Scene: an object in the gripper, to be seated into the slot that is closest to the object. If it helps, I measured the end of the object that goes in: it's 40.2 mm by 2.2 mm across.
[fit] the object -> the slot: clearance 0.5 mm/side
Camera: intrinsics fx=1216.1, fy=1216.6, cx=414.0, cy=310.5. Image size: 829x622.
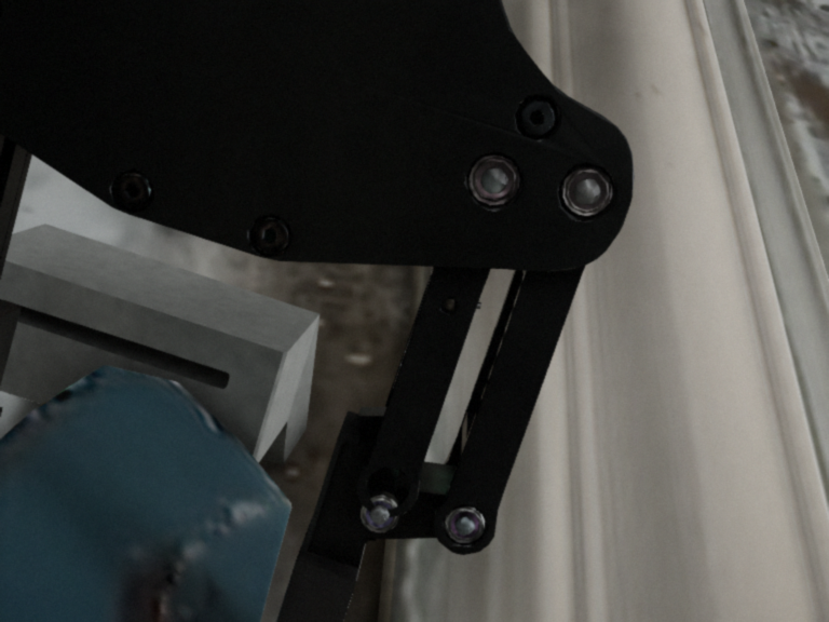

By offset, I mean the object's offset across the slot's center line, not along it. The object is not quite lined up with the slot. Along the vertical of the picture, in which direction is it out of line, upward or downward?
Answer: Downward
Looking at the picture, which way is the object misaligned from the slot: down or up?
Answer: Down
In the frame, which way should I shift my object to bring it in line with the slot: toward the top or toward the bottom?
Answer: top
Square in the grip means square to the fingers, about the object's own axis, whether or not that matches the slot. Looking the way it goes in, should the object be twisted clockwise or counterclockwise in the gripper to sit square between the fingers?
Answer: It should be twisted counterclockwise in the gripper.
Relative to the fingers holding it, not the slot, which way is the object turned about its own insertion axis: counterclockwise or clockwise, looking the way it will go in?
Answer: Clockwise
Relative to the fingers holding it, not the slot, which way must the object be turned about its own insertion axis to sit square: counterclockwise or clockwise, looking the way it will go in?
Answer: Counterclockwise
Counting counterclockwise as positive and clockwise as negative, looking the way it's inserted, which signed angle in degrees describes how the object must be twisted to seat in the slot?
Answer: 29°
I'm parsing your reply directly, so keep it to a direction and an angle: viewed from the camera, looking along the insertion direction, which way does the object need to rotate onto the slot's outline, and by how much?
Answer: counterclockwise 29°
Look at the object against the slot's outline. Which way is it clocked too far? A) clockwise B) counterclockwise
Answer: A
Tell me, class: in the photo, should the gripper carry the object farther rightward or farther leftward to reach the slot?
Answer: It should carry it farther leftward.
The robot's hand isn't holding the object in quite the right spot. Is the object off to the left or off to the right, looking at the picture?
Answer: It's off to the right.
